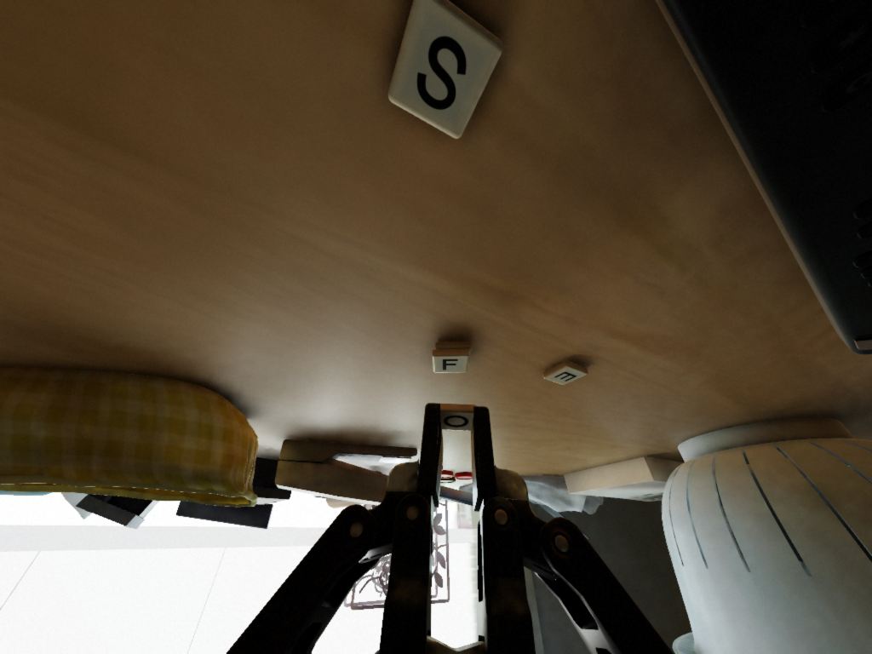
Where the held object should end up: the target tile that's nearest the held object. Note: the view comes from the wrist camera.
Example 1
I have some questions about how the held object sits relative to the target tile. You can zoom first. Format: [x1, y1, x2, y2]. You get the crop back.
[400, 330, 510, 440]
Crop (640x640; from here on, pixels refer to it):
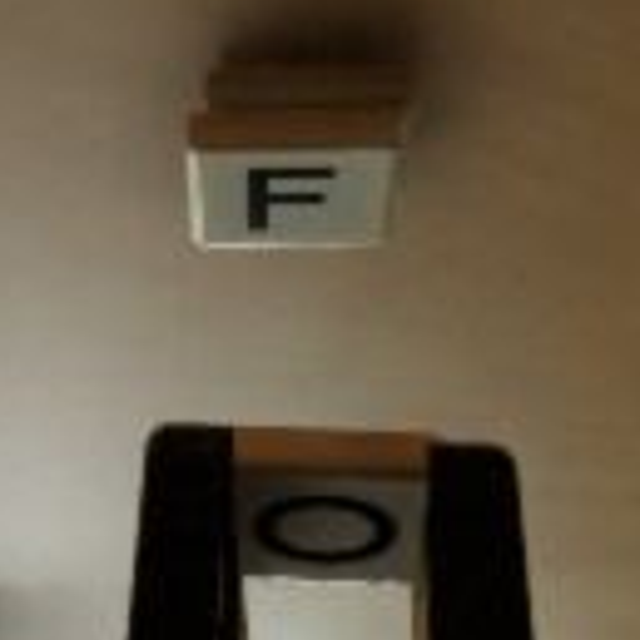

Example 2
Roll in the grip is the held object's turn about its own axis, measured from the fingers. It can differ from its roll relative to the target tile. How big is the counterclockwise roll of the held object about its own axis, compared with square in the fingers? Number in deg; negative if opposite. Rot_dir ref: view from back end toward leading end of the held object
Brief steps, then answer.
Across its leading end, its midline runs from [213, 480] to [438, 490]
Square in the fingers, that would run from [213, 480] to [438, 489]
So it's rolled about 0°
Final answer: 0

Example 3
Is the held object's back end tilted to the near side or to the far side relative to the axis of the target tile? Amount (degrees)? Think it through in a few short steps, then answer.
If it were straight, the held object would be seen about 70° from end-on
It's seen about 59° from end-on
Its back end leans 70 - 59 = 11° to the near side, so its leading end points to the far side
Final answer: 11° to the near side

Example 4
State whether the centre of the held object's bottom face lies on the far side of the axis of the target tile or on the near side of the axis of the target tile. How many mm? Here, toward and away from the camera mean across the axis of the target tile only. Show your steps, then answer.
Leading end at [325, 485], target tile at [292, 200]
Gap along the axis ≈ 24.3 mm
Pushed straight on, it lands at [313, 226]
Its miss has a component of 27.6 px to the far side
Scale that way ≈ 5.4 px/mm
Offset = 27.6 / 5.4 = 5.1 mm
Final answer: 5.1 mm to the far side

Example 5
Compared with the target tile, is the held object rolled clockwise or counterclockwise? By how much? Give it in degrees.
0°

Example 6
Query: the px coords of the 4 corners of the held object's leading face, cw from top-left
[212, 417], [448, 427], [429, 547], [214, 537]

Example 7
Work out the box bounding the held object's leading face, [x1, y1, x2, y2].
[212, 417, 448, 547]

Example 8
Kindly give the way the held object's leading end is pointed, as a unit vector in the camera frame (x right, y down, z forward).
[0.06, -0.67, 0.74]

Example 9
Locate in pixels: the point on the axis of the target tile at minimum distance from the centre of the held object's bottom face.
[303, 463]
